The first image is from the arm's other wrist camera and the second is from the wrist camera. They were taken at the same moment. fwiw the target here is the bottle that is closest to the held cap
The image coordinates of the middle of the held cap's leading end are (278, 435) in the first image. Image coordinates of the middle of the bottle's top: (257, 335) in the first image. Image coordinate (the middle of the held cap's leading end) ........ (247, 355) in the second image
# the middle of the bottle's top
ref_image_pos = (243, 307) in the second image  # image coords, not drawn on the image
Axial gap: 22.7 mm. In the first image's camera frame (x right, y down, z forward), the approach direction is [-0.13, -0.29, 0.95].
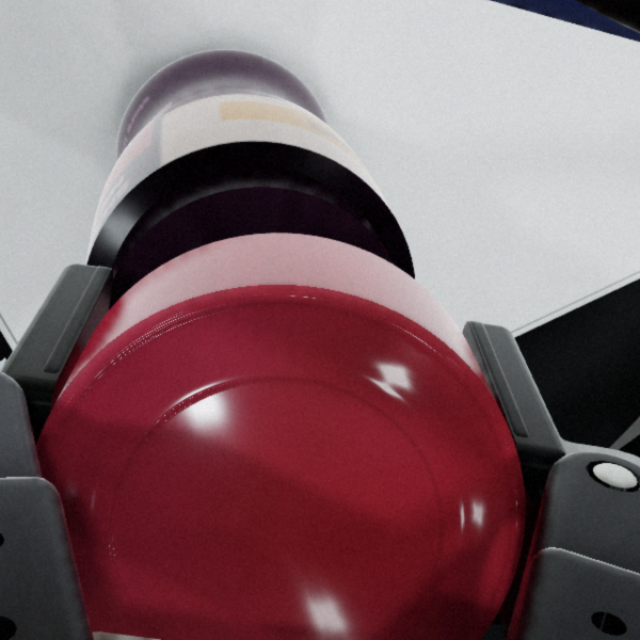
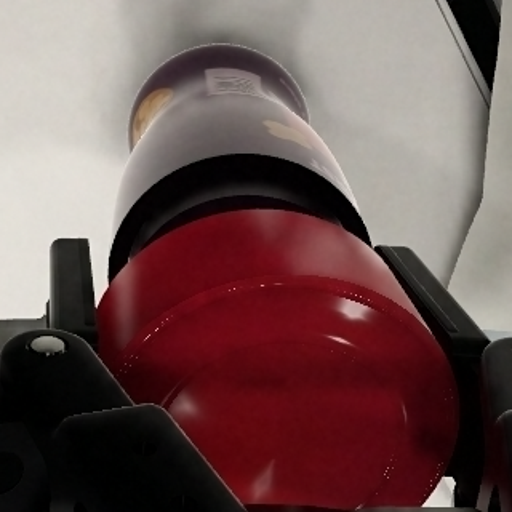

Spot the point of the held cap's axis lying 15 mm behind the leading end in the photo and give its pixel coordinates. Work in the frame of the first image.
(277, 497)

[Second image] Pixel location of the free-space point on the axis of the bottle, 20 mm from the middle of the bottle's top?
(252, 365)

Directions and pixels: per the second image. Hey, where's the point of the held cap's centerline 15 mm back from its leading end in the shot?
(265, 414)

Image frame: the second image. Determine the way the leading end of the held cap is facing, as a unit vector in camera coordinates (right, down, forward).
[-0.02, -0.42, 0.91]

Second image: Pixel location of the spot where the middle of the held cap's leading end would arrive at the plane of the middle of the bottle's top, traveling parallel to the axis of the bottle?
(237, 290)

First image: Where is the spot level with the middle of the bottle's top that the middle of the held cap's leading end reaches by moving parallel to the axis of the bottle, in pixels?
(263, 356)

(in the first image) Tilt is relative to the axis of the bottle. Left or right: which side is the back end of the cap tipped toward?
Left

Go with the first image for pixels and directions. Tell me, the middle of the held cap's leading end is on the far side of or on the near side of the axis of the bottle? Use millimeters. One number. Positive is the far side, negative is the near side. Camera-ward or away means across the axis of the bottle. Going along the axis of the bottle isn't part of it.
3

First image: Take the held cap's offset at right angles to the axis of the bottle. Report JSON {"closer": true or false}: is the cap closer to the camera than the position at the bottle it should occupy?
{"closer": false}

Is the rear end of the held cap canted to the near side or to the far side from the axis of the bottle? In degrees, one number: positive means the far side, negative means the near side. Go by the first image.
-4

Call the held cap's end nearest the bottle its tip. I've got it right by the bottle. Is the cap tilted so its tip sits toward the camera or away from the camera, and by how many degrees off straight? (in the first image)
Tip away from the camera, 4°
